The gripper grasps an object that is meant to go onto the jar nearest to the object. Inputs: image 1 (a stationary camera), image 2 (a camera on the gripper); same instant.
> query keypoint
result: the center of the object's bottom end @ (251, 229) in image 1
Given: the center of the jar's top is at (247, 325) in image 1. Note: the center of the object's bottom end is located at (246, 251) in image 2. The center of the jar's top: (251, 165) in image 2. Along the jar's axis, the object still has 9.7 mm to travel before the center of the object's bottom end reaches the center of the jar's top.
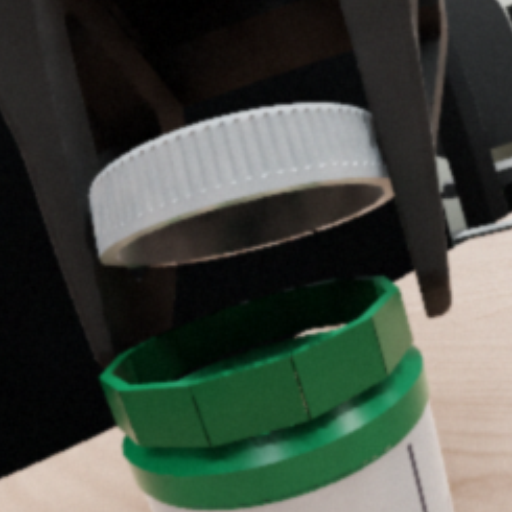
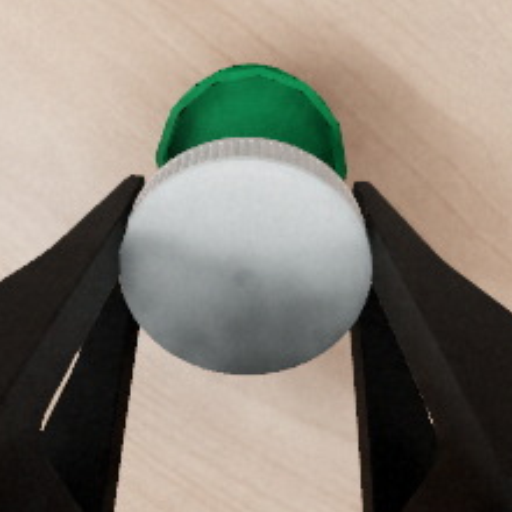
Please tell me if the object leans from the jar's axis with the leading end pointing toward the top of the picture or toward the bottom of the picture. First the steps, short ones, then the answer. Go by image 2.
Leading end at (246, 251)
10 mm back along its center line: (244, 282)
If it were straight, that would be at (245, 269)
The difference has a component of 13.3 px toward the bottom of the picture
At about 6.06 px/mm, that's 13.3 / 6.06 = 2.2 mm
Its back end leans asin(2.2 / 10) = 13° that way, so its leading end points toward the top of the picture
So: up
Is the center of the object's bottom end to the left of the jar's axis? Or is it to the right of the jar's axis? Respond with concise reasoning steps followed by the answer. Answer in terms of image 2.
Leading end at (246, 251), jar at (251, 165)
Gap along the axis ≈ 9.7 mm
Pushed straight on, it lands at (246, 236)
Its miss has a component of 5.0 px left
Scale that way ≈ 5.46 px/mm
Offset = 5.0 / 5.46 = 0.9 mm
So: left
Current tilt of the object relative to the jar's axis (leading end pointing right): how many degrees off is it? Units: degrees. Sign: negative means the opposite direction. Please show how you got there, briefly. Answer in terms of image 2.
Leading end at (246, 251)
10 mm back along its center line: (244, 282)
If it were straight, that would be at (245, 269)
The difference has a component of 1.2 px left
At about 6.46 px/mm, that's 1.2 / 6.46 = 0.2 mm
Its back end leans asin(0.2 / 10) = 1° that way, so its leading end points right
So: 1
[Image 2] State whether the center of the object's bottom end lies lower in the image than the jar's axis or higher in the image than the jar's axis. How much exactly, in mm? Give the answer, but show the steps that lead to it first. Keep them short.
Leading end at (246, 251), jar at (251, 165)
Gap along the axis ≈ 9.7 mm
Pushed straight on, it lands at (246, 236)
Its miss has a component of 71.7 px toward the bottom of the picture
Scale that way ≈ 5.33 px/mm
Offset = 71.7 / 5.33 = 13.5 mm
So: 13.5 mm lower
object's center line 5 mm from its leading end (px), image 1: (243, 194)
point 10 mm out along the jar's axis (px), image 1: (220, 241)
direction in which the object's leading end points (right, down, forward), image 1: [0.23, 0.96, -0.18]
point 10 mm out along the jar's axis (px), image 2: (251, 174)
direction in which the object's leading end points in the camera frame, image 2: [0.03, -0.30, 0.95]
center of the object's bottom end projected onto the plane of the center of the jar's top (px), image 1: (273, 297)
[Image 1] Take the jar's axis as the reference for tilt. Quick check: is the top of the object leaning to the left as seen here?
No.
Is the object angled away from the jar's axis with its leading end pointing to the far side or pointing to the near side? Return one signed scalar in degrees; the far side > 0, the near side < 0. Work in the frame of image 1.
-12
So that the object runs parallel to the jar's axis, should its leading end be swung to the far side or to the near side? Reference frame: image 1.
far side
